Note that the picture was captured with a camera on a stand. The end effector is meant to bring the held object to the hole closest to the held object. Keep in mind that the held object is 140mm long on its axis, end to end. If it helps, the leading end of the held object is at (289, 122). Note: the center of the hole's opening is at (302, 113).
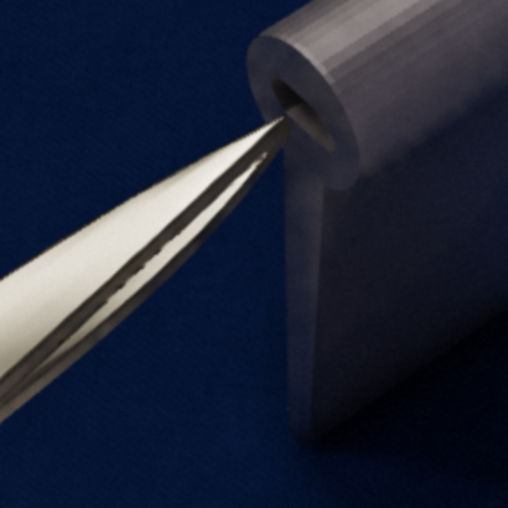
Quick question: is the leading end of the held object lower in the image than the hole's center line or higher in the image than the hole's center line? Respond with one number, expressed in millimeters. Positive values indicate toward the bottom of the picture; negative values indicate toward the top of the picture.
0.0

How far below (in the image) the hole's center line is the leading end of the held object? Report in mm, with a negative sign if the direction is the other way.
0.0

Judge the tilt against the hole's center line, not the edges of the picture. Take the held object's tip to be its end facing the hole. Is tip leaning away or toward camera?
toward

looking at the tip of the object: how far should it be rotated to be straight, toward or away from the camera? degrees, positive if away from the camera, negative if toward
+7°

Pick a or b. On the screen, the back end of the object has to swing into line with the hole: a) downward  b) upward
b

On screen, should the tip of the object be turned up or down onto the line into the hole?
down
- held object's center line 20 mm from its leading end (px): (133, 244)
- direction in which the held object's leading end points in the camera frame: [0.76, -0.60, 0.25]
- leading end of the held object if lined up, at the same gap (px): (289, 122)
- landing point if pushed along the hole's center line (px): (302, 113)
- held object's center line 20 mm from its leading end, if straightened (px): (129, 224)
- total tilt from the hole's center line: 8 degrees
